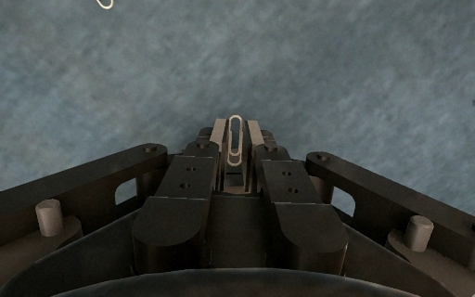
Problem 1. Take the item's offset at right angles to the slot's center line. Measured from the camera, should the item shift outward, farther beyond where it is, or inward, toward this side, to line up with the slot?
Inward
